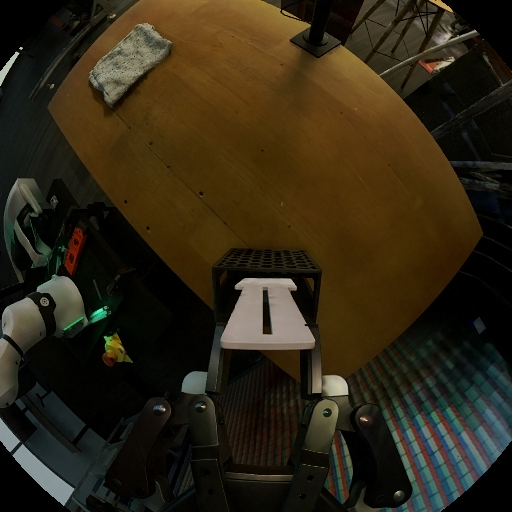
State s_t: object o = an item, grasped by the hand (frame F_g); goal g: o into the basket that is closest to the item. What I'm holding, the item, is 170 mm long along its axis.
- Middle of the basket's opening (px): (265, 296)
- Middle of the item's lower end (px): (267, 290)
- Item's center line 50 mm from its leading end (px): (268, 300)
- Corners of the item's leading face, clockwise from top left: (244, 277), (290, 278), (290, 301), (244, 301)
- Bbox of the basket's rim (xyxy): [215, 269, 318, 320]
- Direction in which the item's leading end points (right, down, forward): [0.03, -0.04, 1.00]
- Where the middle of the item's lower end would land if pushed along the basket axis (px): (267, 288)
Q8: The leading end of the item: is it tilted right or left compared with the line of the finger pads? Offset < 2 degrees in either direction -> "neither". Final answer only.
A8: neither
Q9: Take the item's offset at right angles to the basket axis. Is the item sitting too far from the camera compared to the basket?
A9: No
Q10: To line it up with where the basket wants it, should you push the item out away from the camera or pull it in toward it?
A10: Push out
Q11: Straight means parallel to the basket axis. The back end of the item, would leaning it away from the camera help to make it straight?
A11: Yes
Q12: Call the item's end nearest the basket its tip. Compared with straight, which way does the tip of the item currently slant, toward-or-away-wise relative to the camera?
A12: Away from the camera
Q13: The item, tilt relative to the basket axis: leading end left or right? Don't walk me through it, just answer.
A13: Left
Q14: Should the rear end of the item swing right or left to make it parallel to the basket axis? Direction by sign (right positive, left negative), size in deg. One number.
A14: -2
